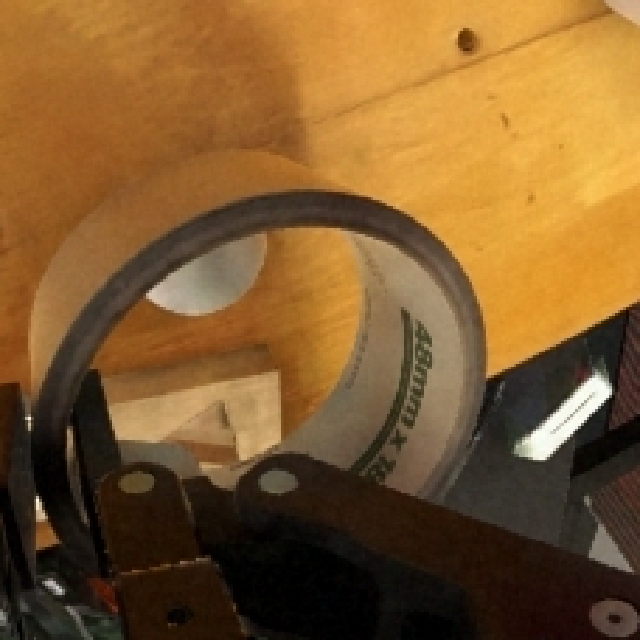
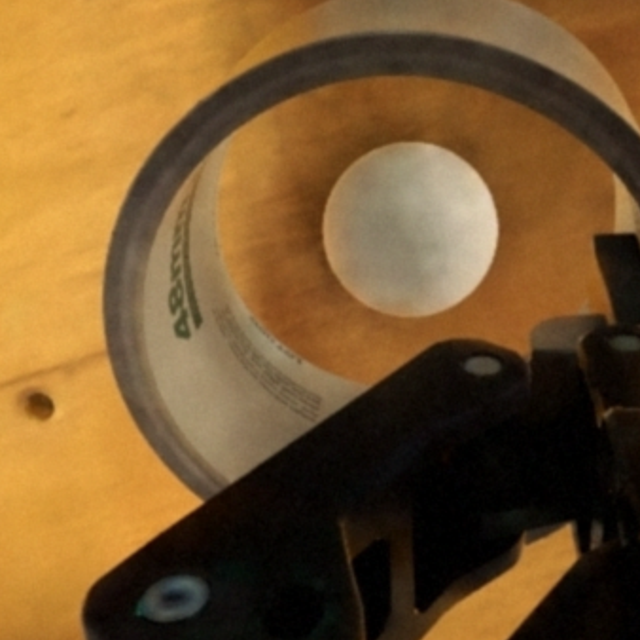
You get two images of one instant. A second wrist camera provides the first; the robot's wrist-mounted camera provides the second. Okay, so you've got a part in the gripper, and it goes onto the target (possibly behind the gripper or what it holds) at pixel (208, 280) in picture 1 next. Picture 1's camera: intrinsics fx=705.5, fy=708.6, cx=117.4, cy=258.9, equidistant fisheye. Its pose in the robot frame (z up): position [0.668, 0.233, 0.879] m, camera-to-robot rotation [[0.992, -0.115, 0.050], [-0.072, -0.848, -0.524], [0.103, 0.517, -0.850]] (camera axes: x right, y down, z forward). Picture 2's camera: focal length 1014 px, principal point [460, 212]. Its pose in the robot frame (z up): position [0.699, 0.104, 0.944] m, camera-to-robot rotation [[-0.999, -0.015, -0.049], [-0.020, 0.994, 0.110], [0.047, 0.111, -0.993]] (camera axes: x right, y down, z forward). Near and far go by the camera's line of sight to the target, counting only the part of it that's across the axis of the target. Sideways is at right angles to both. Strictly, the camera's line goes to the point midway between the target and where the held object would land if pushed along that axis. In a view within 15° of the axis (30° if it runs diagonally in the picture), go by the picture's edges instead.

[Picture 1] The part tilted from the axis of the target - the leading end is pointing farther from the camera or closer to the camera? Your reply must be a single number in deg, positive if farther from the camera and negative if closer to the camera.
+13

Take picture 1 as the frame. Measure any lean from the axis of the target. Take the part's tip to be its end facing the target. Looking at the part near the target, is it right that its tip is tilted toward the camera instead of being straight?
No

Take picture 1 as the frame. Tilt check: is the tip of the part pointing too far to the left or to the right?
left

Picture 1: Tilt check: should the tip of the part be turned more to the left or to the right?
right

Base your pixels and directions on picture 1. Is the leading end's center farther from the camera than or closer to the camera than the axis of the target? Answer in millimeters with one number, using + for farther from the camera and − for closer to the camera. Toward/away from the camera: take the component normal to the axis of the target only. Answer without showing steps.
+7
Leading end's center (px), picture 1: [218, 336]
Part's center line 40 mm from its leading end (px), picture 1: [272, 416]
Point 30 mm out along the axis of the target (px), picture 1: [236, 354]
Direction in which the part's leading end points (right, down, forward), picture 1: [-0.14, -0.29, 0.95]
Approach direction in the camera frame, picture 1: [-0.10, -0.52, 0.85]
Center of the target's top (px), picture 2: [410, 241]
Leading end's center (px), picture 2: [413, 213]
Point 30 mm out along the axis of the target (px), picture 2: [410, 264]
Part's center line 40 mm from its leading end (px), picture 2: [398, 300]
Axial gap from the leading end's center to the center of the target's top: 14 mm
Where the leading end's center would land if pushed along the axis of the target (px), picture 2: [413, 205]
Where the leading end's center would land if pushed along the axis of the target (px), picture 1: [207, 304]
